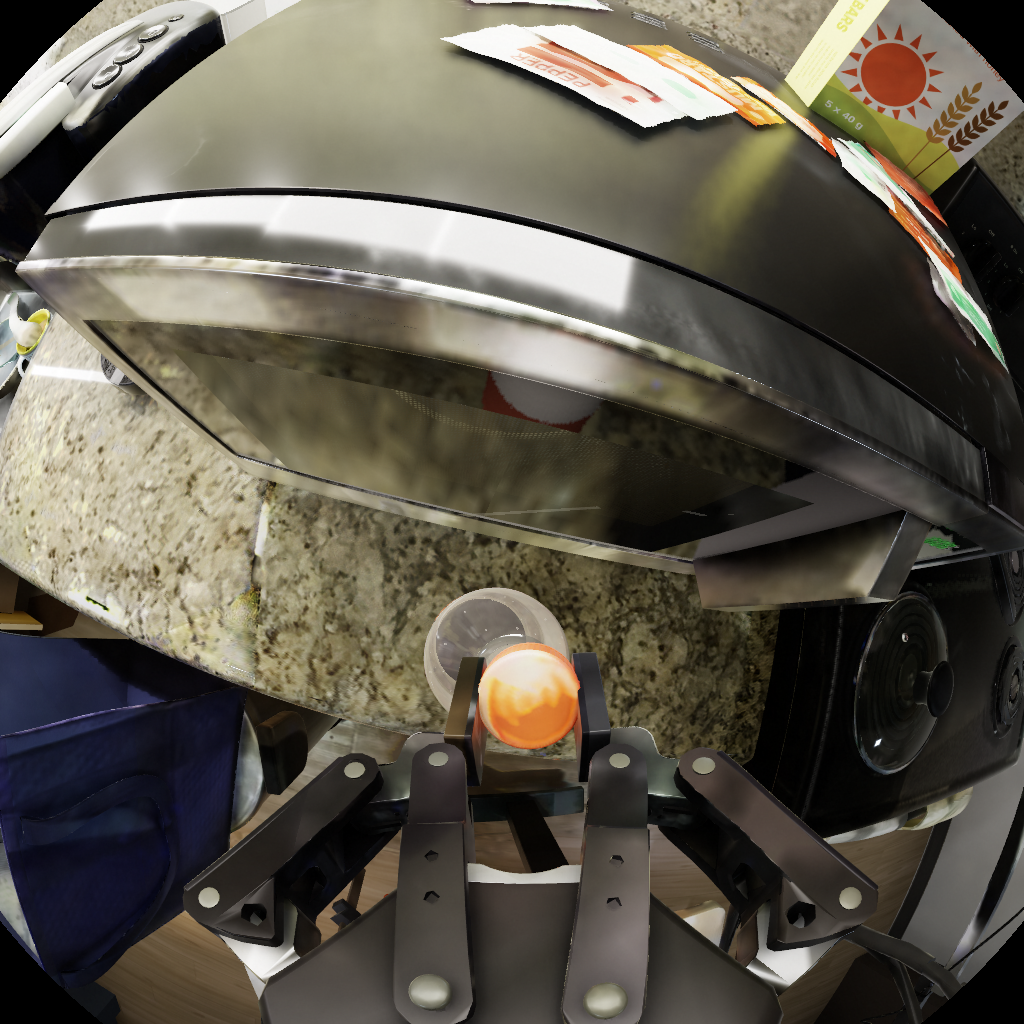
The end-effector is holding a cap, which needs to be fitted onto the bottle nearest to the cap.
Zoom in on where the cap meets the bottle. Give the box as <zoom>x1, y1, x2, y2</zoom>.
<zoom>440, 570, 610, 740</zoom>
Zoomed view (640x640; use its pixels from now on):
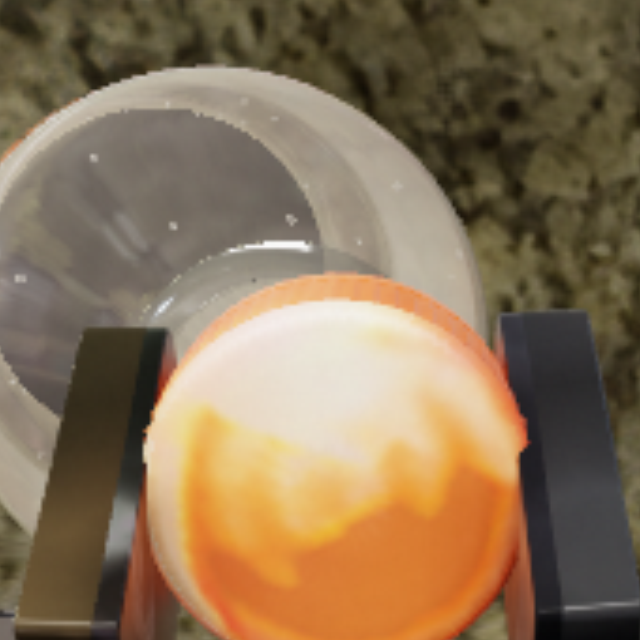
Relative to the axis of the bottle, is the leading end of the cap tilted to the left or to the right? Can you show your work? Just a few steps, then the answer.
Leading end at (338, 450)
10 mm back along its center line: (337, 475)
If it were straight, that would be at (363, 473)
The difference has a component of 25.7 px to the left
At about 13.05 px/mm, that's 25.7 / 13.05 = 2.0 mm
Its tail end leans asin(2.0 / 10) = 12° that way, so its leading end points to the right
Answer: right
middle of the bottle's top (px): (284, 407)
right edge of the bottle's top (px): (450, 401)
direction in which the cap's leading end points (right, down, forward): [0.05, 0.20, 0.98]
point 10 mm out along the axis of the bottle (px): (301, 424)
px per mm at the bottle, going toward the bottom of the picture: 10.0
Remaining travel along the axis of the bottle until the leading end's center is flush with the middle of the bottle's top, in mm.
Can't tell exactly from nearly end-on: probably 21 to 39 mm. A look from the side would help.
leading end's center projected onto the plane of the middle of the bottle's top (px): (285, 399)
